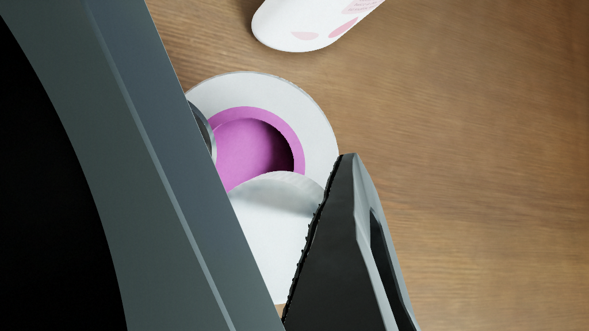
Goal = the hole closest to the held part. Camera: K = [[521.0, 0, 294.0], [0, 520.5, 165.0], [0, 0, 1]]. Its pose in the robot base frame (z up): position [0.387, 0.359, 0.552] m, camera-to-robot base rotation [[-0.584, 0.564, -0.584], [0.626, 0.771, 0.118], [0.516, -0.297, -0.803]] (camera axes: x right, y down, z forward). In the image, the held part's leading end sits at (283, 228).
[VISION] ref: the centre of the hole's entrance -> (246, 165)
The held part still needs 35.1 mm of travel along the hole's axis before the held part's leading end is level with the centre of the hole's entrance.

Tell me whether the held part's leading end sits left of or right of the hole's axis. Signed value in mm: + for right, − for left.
13.3
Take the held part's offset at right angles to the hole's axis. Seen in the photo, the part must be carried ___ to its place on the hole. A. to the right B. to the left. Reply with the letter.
B
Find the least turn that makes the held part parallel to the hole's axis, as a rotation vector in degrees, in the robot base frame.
[-8, -7, 7]
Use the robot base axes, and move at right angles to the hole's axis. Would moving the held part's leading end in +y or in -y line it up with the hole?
-y
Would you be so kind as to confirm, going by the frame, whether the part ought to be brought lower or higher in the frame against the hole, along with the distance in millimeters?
Higher, 10.5 mm
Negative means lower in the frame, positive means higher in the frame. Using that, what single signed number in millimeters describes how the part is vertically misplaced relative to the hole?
-10.5 mm
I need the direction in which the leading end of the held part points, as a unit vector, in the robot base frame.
[-0.75, 0.18, -0.64]
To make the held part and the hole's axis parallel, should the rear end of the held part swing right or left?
right
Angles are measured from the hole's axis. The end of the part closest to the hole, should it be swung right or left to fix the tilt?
It should be swung left.
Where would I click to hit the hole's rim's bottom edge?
(246, 212)
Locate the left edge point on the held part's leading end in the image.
(228, 225)
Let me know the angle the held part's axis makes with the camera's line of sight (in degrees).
19
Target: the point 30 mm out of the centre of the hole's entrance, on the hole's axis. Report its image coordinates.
(233, 184)
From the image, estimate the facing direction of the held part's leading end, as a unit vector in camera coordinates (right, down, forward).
[0.22, -0.10, 0.97]
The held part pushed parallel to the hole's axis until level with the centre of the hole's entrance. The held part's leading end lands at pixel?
(287, 197)
